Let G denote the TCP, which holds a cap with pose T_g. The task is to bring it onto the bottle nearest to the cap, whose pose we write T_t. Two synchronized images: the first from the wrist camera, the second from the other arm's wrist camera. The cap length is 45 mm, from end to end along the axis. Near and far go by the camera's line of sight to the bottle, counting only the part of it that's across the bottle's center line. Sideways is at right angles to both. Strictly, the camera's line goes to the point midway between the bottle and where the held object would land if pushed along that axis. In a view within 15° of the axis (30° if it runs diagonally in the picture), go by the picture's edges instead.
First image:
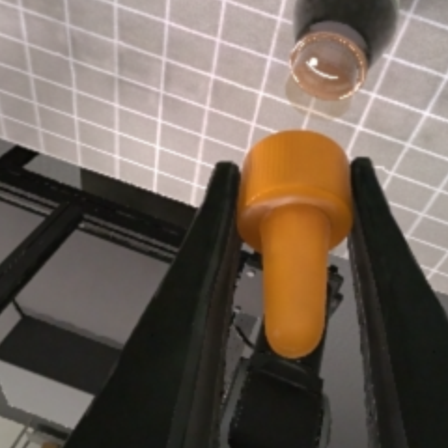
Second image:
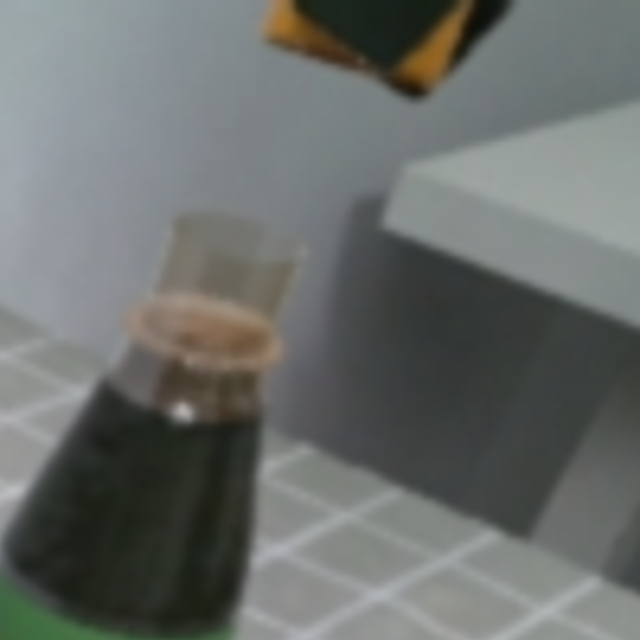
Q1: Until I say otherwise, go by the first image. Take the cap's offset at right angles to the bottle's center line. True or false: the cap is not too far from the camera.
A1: False

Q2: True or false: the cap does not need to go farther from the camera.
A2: True

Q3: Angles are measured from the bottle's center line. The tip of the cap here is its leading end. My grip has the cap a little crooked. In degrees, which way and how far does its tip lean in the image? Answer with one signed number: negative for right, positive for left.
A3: 14°

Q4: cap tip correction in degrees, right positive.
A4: 14
